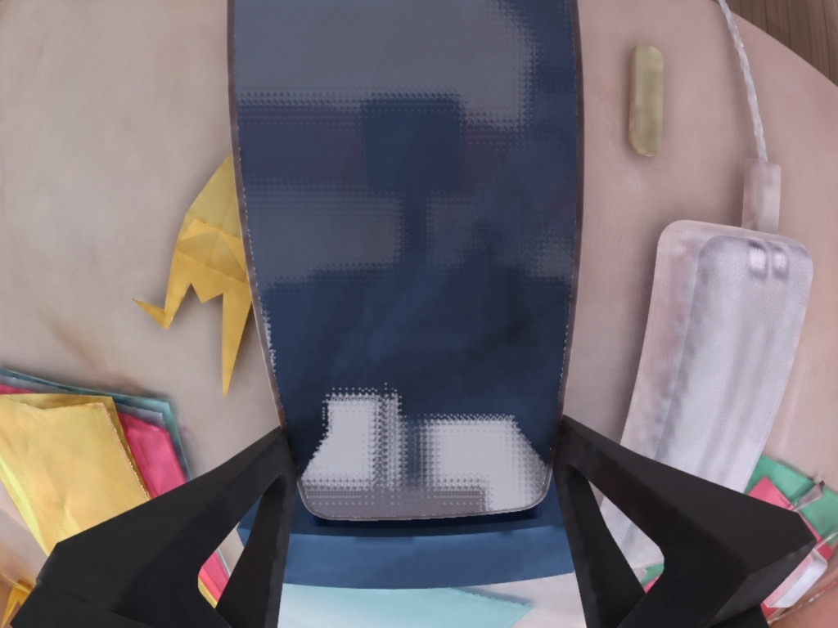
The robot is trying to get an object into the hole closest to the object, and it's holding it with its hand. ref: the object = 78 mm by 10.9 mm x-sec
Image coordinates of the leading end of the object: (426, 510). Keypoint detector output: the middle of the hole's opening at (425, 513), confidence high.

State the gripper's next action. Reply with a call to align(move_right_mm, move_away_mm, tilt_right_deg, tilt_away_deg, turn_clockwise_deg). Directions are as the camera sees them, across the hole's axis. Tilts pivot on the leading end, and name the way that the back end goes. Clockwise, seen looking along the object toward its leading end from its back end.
align(-0.3, 2.1, 1, 4, 0)
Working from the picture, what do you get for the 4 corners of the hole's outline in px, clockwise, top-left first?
(311, 500), (537, 492), (546, 517), (304, 525)
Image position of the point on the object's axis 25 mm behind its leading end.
(423, 455)
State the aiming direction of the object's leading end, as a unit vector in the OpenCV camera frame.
[0.04, 0.93, 0.37]
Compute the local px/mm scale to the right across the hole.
3.0
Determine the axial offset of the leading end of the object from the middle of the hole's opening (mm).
4
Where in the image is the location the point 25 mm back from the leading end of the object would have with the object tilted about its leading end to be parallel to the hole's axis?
(424, 451)
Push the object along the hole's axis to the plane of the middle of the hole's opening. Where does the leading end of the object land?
(426, 517)
